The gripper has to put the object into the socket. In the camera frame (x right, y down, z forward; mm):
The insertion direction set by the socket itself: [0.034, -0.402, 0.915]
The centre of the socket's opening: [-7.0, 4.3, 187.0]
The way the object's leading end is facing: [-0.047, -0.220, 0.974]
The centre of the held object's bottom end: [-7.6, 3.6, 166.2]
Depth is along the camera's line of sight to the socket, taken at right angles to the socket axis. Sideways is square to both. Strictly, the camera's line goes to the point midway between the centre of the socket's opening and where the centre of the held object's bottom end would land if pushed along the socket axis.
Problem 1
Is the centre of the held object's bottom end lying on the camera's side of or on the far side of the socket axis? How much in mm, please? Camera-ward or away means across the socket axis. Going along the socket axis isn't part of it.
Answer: camera's side, 8.8 mm

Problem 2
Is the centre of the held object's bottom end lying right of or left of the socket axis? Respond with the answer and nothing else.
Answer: left

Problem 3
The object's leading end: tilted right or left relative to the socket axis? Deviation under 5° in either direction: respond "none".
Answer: none

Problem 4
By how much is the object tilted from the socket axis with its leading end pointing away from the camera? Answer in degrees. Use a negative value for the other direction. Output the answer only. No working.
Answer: 12
